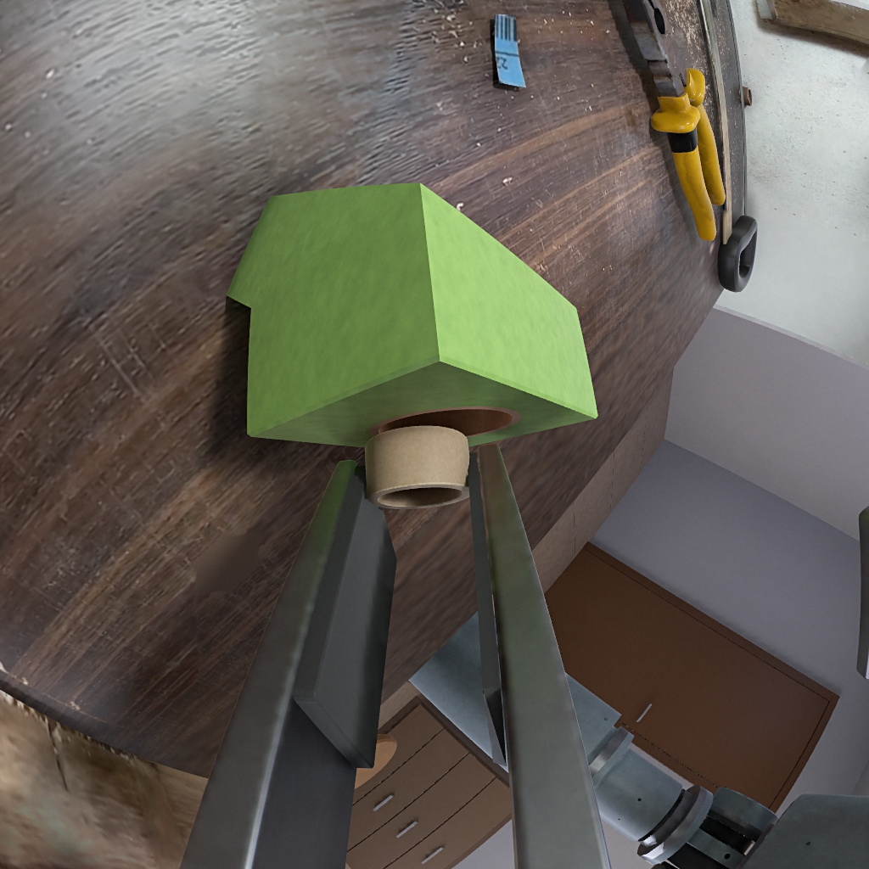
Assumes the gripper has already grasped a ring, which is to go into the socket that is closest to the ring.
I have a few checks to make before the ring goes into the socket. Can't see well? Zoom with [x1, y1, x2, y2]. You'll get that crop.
[310, 350, 630, 670]
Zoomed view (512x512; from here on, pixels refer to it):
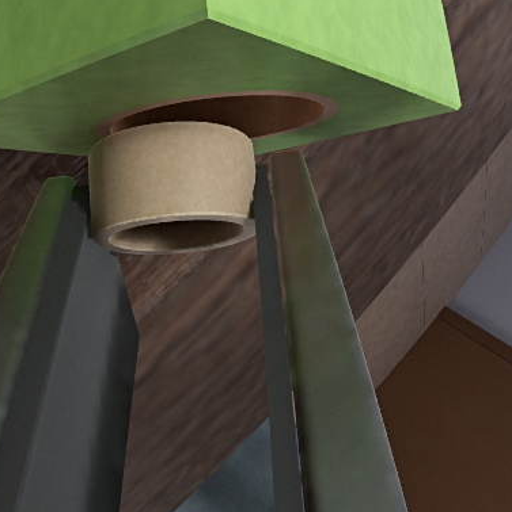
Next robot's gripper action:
Swing the ring's back end 10° away from the camera, pivoting on its leading end. Move the ring 6.1 mm right and 3.9 mm towards the camera. Then slide it straight in.
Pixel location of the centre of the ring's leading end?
(170, 151)
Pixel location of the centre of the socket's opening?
(217, 123)
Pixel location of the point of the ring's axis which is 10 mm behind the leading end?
(176, 229)
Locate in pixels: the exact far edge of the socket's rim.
(216, 142)
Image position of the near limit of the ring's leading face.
(164, 121)
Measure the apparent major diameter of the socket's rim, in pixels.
215
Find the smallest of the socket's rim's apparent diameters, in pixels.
45
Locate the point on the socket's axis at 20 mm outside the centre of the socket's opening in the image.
(234, 289)
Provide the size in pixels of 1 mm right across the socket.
8.3
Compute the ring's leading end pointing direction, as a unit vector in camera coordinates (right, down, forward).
[-0.09, -0.93, 0.35]
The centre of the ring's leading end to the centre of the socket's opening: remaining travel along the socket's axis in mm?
2.2 mm
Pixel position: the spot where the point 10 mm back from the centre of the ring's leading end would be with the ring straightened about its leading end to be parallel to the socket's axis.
(177, 231)
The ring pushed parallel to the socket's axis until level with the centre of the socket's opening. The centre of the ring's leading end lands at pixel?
(168, 134)
